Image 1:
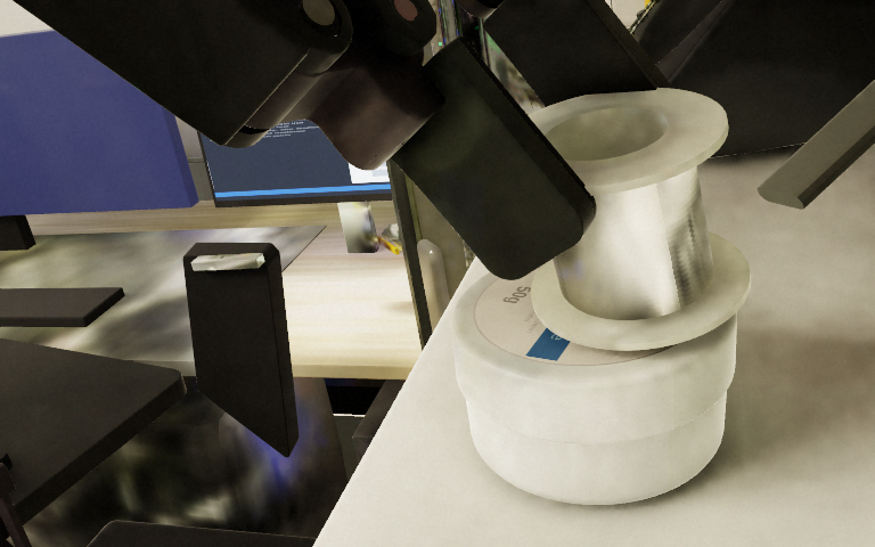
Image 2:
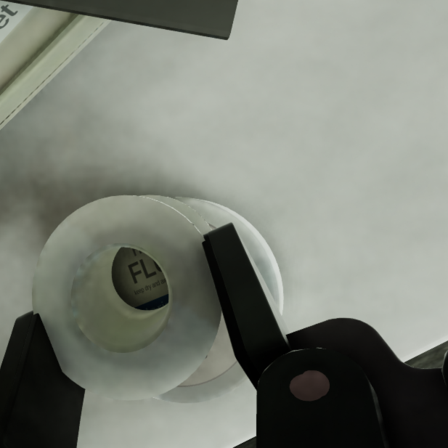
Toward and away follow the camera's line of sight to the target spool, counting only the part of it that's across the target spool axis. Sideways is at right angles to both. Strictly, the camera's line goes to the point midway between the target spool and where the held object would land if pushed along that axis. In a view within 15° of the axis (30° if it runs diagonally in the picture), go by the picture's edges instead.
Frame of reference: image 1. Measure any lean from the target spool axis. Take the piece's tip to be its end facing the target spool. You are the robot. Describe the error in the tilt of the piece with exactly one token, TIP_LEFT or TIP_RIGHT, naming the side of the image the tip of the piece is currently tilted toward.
TIP_RIGHT
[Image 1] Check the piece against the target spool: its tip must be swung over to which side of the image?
Left
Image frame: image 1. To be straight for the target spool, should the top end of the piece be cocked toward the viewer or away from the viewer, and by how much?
Away from the viewer, 5°
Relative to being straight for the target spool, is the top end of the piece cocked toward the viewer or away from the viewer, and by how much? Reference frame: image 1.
Toward the viewer, 5°
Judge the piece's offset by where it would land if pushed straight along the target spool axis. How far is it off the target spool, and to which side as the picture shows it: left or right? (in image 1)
9.8 mm to the right
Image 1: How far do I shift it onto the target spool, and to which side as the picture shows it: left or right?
9.8 mm to the left
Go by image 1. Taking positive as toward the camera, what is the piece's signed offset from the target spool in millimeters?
+1.8 mm
